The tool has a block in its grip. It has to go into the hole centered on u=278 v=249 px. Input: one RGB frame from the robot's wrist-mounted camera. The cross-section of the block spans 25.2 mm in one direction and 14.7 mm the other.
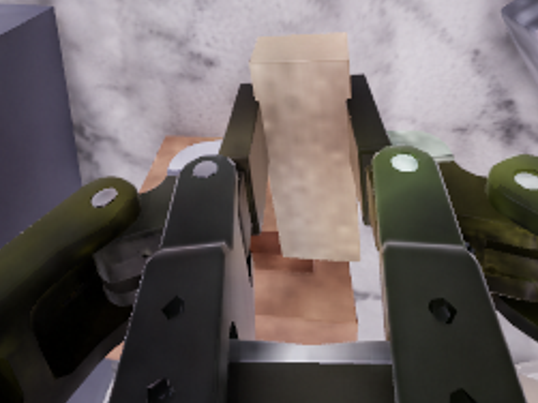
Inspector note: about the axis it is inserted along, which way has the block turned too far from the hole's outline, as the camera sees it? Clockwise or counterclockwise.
clockwise

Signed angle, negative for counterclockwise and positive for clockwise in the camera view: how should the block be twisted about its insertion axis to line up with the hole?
-5.3°

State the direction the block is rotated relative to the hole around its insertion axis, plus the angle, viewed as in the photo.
clockwise, 5.3°

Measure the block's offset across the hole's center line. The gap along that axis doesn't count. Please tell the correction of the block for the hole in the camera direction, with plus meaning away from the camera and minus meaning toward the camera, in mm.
+14.4 mm

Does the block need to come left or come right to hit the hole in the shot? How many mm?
Left, 15.7 mm

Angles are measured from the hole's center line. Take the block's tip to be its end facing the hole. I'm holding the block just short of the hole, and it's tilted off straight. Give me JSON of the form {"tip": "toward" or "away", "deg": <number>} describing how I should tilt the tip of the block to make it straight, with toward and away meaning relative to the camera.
{"tip": "toward", "deg": 5.5}

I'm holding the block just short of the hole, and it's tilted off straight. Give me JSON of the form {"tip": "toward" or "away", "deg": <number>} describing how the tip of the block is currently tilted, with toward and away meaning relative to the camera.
{"tip": "away", "deg": 5.5}

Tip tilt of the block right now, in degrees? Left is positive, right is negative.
-6.1°

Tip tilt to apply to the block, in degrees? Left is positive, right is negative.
+6.1°

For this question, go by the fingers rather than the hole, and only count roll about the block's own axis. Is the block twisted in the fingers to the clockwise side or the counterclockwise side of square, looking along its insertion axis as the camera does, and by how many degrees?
the clockwise side, 5.2 degrees
